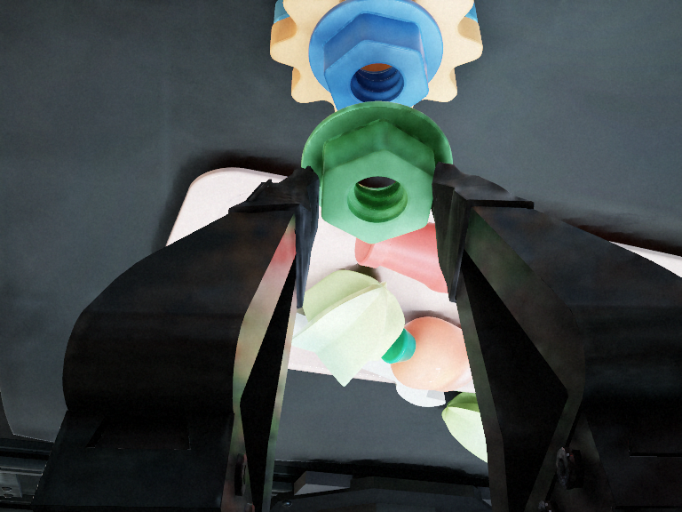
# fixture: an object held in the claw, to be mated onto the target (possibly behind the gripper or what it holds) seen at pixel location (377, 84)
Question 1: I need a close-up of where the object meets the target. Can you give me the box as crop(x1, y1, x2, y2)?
crop(200, 10, 520, 330)
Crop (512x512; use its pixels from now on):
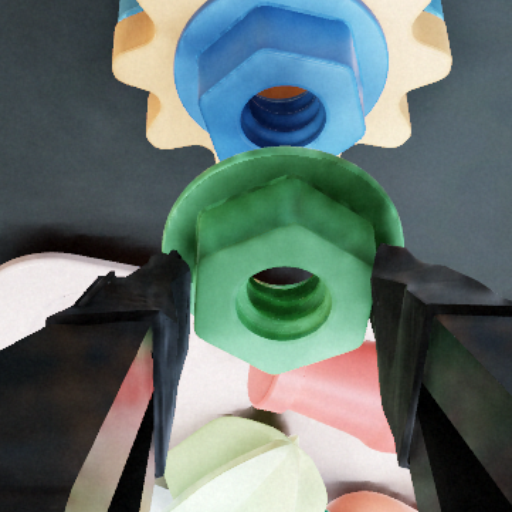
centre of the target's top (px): (283, 120)
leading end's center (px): (282, 248)
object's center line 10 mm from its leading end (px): (283, 293)
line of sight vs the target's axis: 42°
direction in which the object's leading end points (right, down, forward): [0.02, -0.71, 0.71]
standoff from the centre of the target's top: 23.6 mm
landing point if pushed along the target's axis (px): (277, 133)
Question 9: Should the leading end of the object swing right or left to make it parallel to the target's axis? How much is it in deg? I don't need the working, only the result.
0°
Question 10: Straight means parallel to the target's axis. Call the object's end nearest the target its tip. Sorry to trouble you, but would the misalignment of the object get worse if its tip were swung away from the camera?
Yes
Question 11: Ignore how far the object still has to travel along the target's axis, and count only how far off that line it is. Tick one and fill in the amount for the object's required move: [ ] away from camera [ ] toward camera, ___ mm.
Toward camera, 2.7 mm
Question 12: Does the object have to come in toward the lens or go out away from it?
in
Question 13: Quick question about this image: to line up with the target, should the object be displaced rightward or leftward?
It should be displaced rightward.
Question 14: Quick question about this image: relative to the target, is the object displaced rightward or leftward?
It's displaced leftward.
